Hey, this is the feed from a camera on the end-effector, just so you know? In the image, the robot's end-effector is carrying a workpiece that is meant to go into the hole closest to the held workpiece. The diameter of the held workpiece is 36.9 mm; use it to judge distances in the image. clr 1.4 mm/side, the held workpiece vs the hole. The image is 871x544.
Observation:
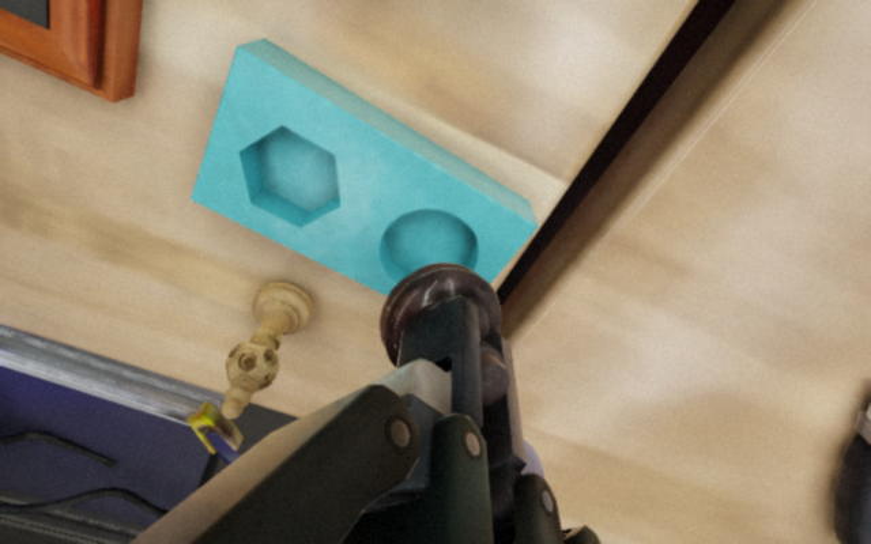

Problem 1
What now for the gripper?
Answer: Swing the workpiece's back end 20.3° left and 13.9° farther from the camera, pivoting on its leading end. Shift the workpiece 4.0 mm left and 3.7 mm farther from the camera. Then slide it straight in.
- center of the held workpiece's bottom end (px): (435, 315)
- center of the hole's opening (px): (429, 253)
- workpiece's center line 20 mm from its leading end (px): (459, 347)
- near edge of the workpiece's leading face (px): (435, 260)
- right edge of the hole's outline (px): (479, 257)
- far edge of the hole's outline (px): (426, 294)
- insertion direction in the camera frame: [0.04, -0.55, 0.83]
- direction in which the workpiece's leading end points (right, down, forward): [-0.33, -0.34, 0.88]
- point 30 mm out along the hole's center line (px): (424, 299)
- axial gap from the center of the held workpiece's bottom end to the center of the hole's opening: 42.7 mm
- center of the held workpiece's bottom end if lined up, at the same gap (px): (422, 323)
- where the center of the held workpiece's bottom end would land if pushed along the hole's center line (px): (439, 246)
